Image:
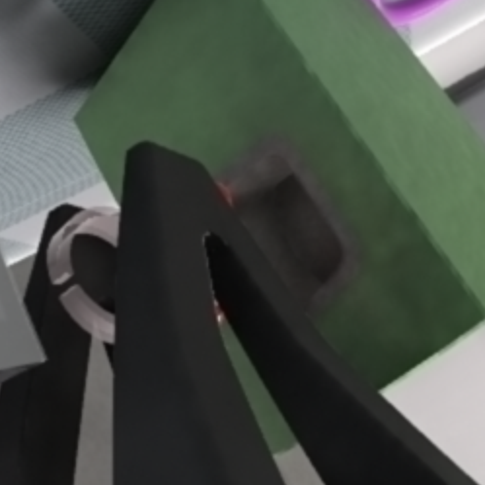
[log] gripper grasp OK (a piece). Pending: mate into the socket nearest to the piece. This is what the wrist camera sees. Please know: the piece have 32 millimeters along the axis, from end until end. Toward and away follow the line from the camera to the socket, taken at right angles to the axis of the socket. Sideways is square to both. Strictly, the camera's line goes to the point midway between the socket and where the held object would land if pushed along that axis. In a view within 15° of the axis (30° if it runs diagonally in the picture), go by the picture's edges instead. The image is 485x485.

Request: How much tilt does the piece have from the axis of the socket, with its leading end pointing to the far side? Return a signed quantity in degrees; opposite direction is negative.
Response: 7
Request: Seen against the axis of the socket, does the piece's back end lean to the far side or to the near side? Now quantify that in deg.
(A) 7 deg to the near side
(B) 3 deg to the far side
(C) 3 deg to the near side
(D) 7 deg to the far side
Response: A
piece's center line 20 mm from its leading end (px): x=125, y=272
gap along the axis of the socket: 12.6 mm
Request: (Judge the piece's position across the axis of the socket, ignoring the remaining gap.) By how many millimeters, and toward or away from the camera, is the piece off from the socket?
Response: 1.7 mm away from the camera.
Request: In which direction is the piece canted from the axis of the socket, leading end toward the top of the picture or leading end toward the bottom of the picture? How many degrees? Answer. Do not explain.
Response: 2 deg down
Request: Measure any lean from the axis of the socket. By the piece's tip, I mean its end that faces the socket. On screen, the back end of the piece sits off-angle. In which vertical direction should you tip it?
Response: Down
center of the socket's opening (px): x=269, y=240
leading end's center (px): x=210, y=253
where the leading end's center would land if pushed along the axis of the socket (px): x=261, y=239
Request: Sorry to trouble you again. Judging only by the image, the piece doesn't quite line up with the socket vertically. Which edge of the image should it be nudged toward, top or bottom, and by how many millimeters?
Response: Bottom, 0.7 mm
